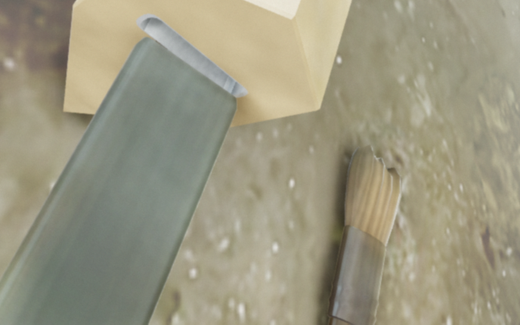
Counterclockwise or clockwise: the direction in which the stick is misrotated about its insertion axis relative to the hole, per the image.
counterclockwise
